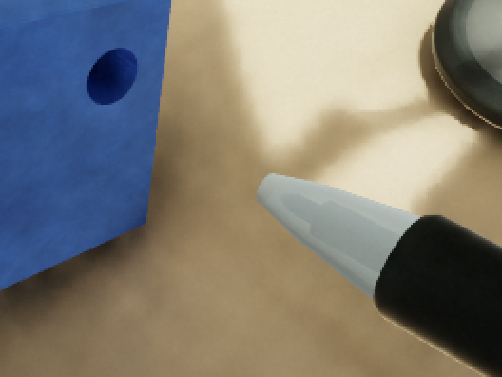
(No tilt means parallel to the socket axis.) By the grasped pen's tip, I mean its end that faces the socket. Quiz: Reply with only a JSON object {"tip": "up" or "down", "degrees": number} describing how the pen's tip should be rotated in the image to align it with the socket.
{"tip": "up", "degrees": 7}
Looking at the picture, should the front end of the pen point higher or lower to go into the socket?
higher
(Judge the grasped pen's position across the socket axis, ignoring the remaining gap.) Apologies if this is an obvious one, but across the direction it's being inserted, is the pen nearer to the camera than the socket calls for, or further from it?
nearer
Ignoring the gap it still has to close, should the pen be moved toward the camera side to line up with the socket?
No
